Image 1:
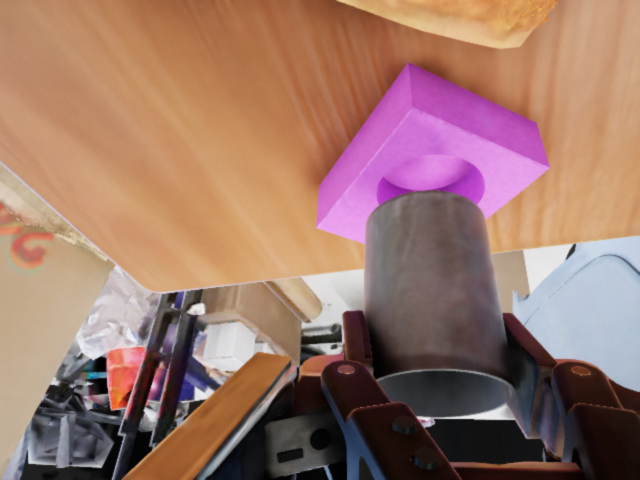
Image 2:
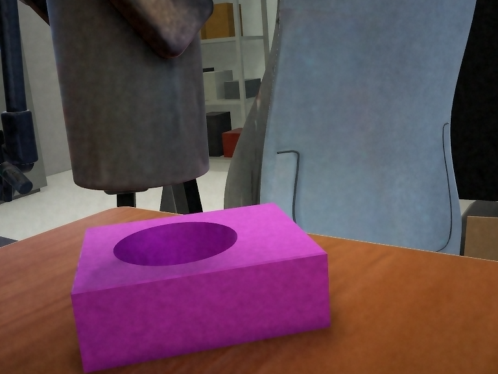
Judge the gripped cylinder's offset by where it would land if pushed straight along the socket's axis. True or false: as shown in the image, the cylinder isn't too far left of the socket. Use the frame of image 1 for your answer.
False
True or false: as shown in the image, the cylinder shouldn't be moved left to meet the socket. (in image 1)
True
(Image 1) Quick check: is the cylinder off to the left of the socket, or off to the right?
It's off to the left.
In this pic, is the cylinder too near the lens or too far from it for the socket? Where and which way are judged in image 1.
Too near
